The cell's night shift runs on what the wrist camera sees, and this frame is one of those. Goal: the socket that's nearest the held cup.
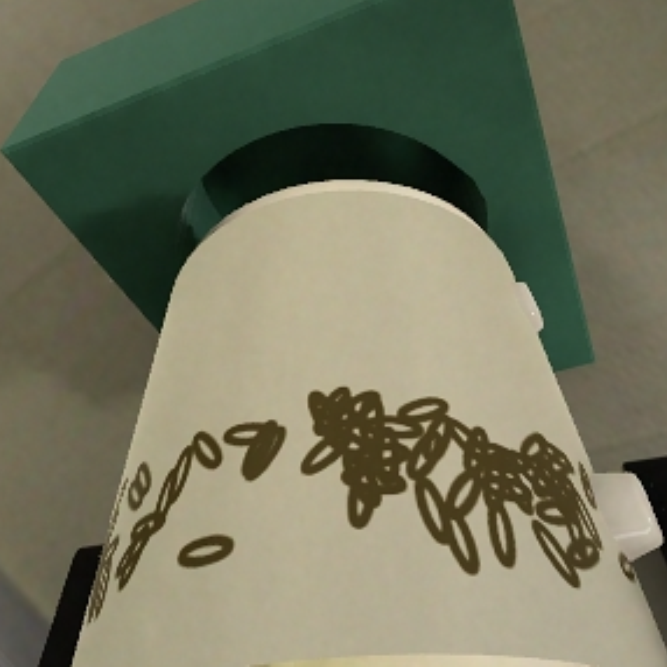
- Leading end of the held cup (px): [342, 298]
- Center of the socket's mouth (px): [334, 257]
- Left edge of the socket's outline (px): [178, 265]
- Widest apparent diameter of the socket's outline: 314 px
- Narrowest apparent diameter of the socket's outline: 232 px
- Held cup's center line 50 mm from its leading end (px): [360, 588]
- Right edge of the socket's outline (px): [491, 249]
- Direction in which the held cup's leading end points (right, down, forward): [-0.03, -0.66, 0.75]
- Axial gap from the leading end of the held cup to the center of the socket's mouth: 17.2 mm
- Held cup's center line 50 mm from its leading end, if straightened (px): [358, 582]
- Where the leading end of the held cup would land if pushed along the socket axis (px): [338, 238]
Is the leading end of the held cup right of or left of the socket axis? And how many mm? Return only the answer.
Right, 1.1 mm
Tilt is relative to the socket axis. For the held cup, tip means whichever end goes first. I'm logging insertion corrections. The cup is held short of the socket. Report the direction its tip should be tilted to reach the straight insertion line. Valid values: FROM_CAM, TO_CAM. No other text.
FROM_CAM
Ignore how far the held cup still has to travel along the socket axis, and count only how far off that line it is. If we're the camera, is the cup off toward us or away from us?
toward us
